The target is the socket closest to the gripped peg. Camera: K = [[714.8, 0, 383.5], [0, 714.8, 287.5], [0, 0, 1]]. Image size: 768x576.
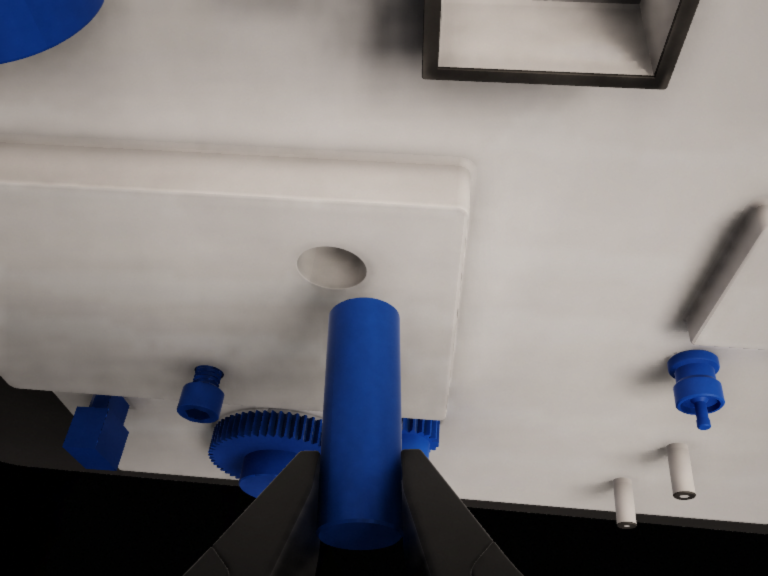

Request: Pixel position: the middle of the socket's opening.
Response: x=331, y=268
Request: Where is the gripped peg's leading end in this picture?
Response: x=364, y=317
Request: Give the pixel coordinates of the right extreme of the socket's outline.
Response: x=365, y=274
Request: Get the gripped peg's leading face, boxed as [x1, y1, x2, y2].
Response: [328, 295, 399, 337]
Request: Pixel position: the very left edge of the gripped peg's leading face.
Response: x=328, y=314
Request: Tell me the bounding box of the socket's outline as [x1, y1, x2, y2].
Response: [297, 247, 365, 289]
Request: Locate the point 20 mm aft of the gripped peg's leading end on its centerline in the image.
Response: x=362, y=395
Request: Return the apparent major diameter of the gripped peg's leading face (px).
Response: 71
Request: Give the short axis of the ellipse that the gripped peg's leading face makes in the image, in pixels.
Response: 41
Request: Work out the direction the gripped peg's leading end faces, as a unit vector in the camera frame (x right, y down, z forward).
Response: [0.00, -0.79, 0.61]
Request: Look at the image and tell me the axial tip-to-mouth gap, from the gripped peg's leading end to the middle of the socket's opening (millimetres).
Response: 15.0
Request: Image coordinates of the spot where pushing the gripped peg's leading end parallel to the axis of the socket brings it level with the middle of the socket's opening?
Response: x=371, y=265
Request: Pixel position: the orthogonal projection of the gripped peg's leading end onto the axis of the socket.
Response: x=322, y=320
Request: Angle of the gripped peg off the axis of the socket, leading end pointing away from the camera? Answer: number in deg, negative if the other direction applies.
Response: 3
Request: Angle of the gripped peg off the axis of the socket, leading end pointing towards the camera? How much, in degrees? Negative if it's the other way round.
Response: -3
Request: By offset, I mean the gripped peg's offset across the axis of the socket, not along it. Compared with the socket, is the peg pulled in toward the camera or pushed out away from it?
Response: Pulled in
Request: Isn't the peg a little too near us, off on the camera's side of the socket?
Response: Yes
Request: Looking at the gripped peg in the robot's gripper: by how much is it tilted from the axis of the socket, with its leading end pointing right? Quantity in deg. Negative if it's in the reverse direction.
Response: -5
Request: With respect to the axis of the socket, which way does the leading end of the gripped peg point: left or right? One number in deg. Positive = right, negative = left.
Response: -5
